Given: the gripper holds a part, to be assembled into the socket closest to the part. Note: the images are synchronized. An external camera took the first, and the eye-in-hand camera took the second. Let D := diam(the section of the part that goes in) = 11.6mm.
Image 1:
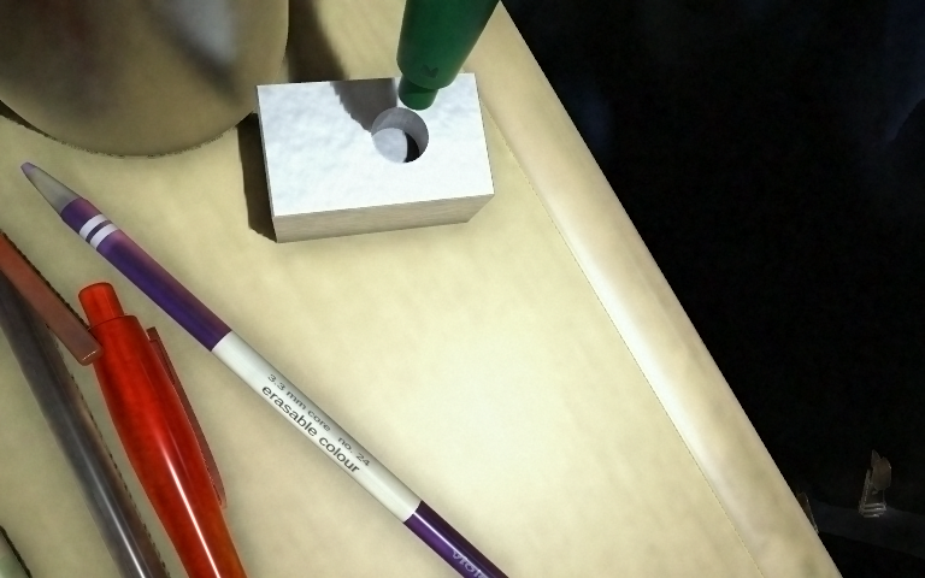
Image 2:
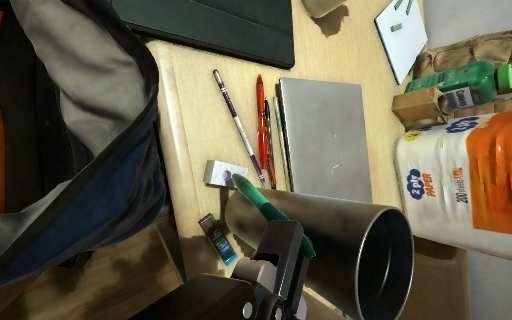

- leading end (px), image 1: (414, 98)
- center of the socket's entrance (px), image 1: (400, 135)
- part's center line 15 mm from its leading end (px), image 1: (435, 41)
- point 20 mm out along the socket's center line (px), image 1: (414, 98)
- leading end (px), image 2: (234, 175)
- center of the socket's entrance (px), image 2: (226, 175)
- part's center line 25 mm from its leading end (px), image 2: (241, 182)
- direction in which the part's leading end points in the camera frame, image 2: [-0.37, -0.21, 0.91]
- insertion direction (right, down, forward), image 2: [-0.54, 0.02, 0.84]
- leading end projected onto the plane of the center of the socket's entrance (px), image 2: (227, 175)
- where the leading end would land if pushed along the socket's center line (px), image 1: (400, 136)
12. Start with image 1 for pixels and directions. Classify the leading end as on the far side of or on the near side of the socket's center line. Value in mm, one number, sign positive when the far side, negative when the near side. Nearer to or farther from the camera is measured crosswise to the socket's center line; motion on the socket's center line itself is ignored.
0
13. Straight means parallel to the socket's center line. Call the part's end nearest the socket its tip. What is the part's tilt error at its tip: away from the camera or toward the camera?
The tip is off by 17° toward the camera.
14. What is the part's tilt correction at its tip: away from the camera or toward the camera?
The tip needs 17° away from the camera.
